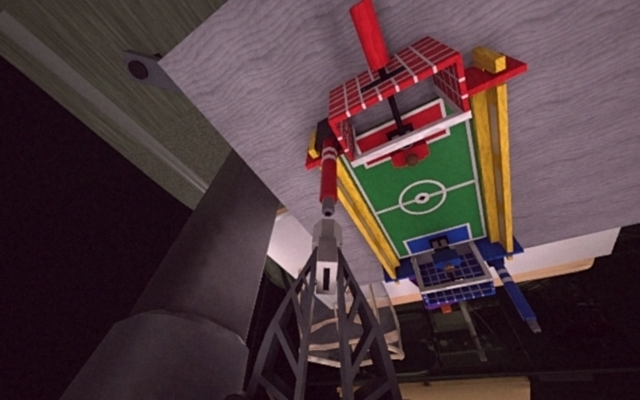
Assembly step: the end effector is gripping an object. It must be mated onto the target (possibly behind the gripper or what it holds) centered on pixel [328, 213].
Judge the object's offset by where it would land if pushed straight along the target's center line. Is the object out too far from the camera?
No
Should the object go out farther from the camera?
Yes
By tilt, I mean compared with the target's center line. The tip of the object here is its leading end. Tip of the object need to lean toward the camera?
Yes
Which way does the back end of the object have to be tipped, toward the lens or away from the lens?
Away from the lens
